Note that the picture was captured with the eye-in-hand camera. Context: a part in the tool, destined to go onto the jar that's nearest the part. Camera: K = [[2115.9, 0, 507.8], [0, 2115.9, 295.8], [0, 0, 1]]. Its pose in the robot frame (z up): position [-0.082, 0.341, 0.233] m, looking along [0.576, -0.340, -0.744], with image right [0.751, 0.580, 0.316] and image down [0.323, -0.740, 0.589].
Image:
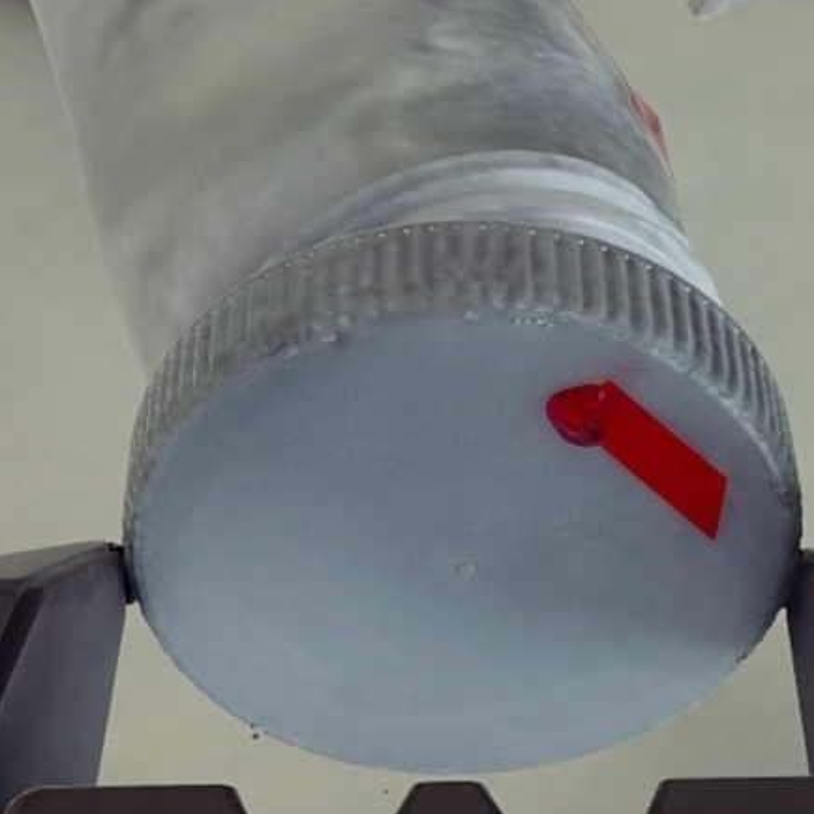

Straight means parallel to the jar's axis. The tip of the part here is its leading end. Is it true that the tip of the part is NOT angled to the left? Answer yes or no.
yes

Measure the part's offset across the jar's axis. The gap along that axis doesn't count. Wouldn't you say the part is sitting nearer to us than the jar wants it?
Yes

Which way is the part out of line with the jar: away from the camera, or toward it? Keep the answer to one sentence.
It is out of line toward the camera.

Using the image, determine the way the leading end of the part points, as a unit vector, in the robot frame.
[0.22, 0.18, -0.96]

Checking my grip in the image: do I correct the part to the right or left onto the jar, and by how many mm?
Right, 3.1 mm

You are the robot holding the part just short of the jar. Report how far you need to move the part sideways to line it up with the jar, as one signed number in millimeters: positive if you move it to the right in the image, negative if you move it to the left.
+3.1 mm

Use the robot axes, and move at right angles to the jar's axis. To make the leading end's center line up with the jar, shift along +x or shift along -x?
+x

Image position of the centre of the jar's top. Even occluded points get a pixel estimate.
[481, 427]

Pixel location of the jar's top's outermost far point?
[554, 586]

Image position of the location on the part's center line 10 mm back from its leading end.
[465, 574]

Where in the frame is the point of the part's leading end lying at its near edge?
[351, 229]

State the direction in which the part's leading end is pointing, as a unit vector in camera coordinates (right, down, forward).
[-0.03, -0.62, 0.78]

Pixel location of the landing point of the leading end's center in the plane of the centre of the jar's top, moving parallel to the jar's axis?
[422, 392]

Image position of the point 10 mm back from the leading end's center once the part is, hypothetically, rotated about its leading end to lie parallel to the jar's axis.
[503, 569]

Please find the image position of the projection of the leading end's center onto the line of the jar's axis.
[523, 515]
